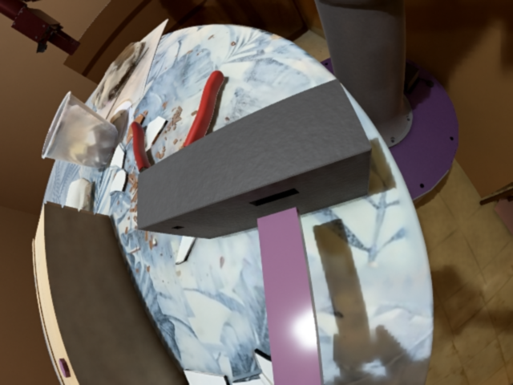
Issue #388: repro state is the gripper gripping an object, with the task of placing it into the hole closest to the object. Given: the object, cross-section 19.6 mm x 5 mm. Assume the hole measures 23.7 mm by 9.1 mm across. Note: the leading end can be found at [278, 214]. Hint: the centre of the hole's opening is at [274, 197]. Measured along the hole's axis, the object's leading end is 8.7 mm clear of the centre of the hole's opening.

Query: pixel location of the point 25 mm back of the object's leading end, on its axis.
[285, 267]

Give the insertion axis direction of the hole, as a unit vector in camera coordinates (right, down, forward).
[-0.17, -0.93, 0.34]

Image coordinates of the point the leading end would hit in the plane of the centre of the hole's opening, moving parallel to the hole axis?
[274, 197]

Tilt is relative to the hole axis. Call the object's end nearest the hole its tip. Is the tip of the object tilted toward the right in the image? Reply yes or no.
yes

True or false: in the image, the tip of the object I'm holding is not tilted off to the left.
True

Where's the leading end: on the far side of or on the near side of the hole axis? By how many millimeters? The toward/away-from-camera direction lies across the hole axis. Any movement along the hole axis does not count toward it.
0 mm

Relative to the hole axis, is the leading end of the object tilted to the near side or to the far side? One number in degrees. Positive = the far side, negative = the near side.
10

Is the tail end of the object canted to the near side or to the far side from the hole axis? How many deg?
10 degrees to the near side

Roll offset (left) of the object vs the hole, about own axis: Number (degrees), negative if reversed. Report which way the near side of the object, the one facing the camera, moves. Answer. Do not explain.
0
